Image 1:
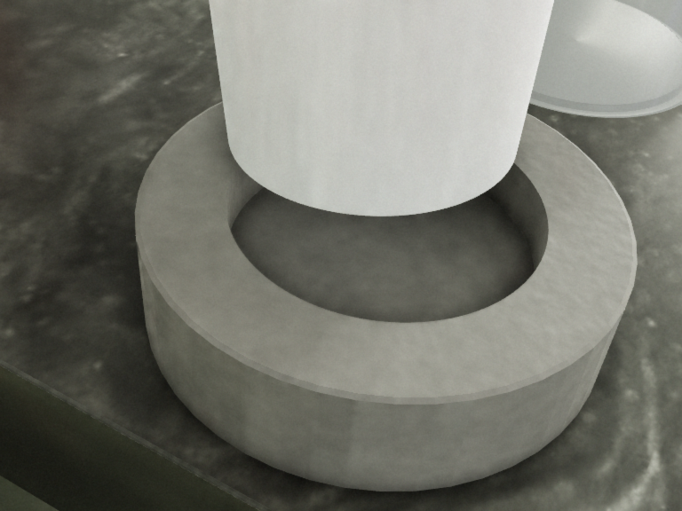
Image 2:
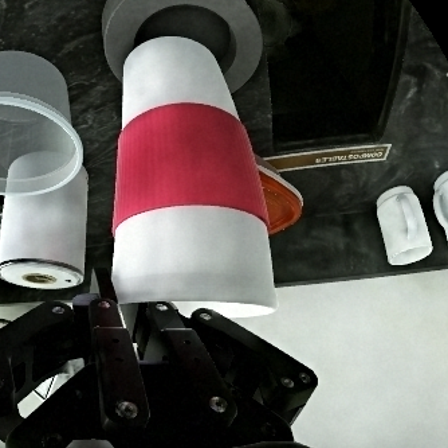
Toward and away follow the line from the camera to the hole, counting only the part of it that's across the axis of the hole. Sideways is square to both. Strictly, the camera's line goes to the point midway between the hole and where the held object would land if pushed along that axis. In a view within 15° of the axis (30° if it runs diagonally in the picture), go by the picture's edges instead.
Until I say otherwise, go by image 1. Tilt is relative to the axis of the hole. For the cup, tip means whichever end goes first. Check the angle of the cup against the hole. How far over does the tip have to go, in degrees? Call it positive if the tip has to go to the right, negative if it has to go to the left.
-3°
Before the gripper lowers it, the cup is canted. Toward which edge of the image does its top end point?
Left
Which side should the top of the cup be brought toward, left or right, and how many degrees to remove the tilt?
Right, 3°
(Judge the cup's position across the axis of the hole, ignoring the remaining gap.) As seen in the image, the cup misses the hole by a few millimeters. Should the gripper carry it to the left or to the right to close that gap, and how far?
To the right, 5.4 mm
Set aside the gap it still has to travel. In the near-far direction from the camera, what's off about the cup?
It's too far from the camera.
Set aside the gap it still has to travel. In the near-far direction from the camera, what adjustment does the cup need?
Move it nearer the camera.
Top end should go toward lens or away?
toward
